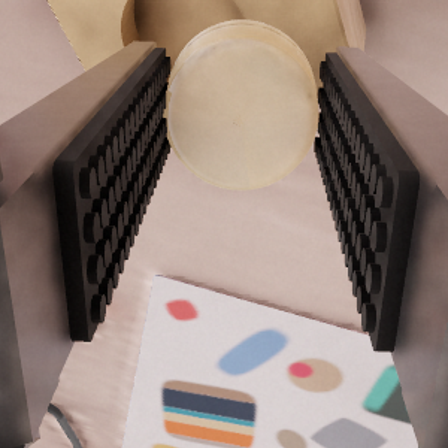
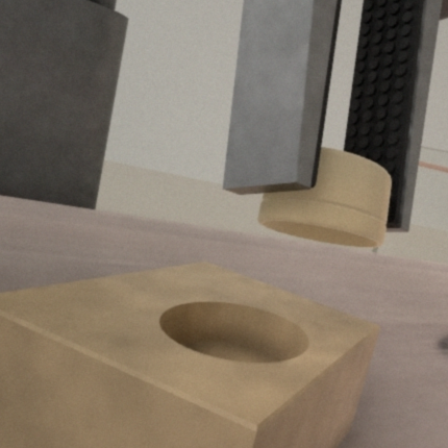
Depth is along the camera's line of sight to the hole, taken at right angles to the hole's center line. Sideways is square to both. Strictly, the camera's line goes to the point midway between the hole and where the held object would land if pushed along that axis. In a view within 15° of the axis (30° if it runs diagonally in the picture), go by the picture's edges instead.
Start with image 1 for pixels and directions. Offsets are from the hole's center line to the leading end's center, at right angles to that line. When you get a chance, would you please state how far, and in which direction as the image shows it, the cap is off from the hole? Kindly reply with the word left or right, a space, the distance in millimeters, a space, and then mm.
right 16.1 mm
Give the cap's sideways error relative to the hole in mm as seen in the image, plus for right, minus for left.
+16.1 mm
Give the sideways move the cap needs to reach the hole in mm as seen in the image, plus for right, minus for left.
-16.1 mm
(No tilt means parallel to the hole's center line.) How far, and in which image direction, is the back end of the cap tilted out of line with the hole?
3° to the right
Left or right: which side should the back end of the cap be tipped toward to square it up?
Left
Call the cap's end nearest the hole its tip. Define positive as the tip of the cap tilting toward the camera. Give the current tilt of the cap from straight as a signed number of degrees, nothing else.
-17
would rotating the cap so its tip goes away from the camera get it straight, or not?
no
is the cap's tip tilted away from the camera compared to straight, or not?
yes
